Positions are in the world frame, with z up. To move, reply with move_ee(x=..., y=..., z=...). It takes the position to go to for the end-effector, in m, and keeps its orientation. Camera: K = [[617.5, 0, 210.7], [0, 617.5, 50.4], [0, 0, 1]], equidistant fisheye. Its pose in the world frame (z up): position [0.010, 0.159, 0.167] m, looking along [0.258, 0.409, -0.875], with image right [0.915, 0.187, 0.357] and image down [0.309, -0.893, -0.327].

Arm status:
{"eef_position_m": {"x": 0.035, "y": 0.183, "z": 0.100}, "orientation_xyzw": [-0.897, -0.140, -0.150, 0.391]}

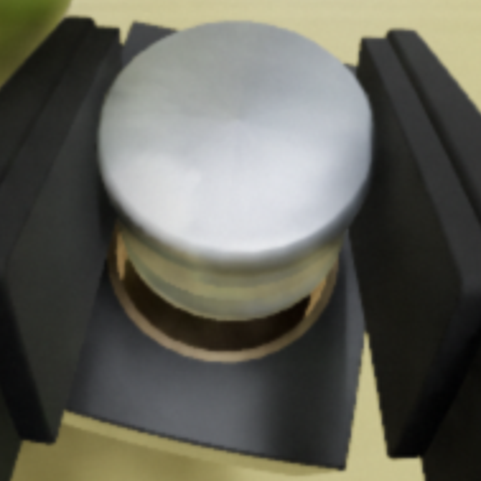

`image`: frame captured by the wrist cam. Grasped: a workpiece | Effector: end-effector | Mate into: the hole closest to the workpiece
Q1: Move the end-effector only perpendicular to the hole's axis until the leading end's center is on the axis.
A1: move_ee(x=0.035, y=0.185, z=0.099)
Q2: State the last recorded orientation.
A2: [-0.897, -0.140, -0.150, 0.391]
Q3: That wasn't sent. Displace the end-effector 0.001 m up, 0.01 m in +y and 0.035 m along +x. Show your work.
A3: Now at {"x": 0.035, "y": 0.183, "z": 0.100}
Move by {"x": 0.035, "y": 0.010, "z": 0.001}
x: 0.035 + 0.035 = 0.070
y: 0.183 + 0.010 = 0.193
z: 0.100 + 0.001 = 0.101
Answer: move_ee(x=0.070, y=0.193, z=0.101)
